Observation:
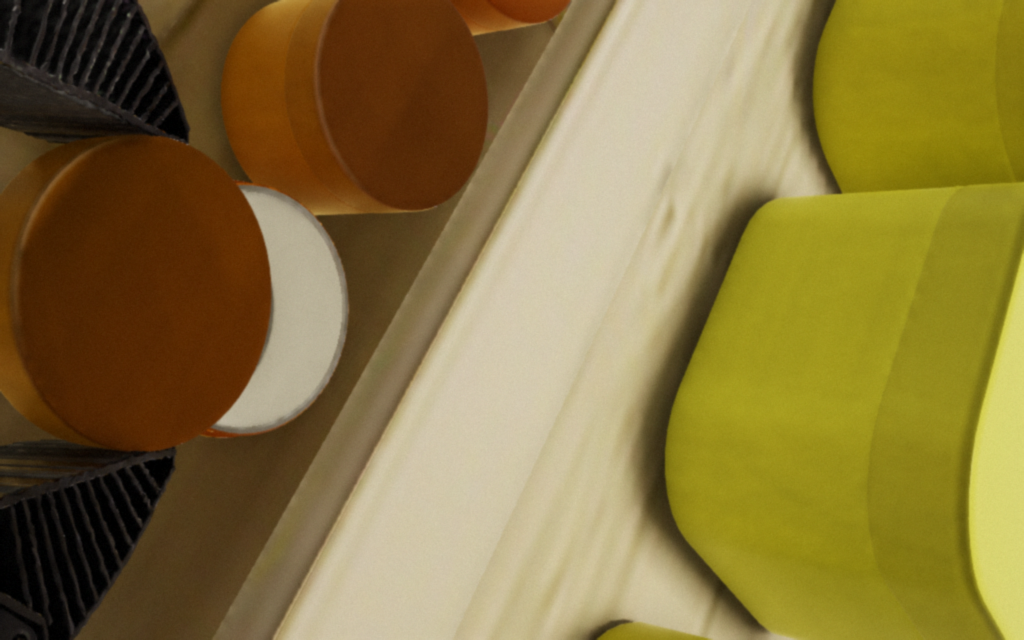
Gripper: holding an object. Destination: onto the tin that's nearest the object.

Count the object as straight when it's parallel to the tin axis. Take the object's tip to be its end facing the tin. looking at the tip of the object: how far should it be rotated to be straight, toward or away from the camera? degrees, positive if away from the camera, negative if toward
+8°
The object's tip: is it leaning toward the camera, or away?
toward
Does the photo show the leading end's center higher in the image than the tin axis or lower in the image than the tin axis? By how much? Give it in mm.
higher, 2.3 mm
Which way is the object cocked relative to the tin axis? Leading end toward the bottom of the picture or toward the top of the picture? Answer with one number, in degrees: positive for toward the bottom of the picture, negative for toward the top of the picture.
0
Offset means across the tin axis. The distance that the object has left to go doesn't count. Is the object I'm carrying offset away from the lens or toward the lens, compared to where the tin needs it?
It's offset toward the lens.
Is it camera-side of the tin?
Yes.
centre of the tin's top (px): [254, 309]
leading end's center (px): [115, 292]
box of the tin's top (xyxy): [139, 182, 349, 435]
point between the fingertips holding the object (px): [119, 293]
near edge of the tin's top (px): [137, 306]
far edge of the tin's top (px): [351, 312]
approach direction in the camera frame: [-0.76, -0.03, 0.65]
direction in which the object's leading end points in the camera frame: [-0.85, -0.03, 0.53]
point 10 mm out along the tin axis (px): [285, 310]
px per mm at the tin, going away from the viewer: 4.2
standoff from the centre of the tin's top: 7.2 mm
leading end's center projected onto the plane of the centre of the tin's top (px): [94, 292]
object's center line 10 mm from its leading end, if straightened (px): [148, 293]
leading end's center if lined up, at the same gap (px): [276, 310]
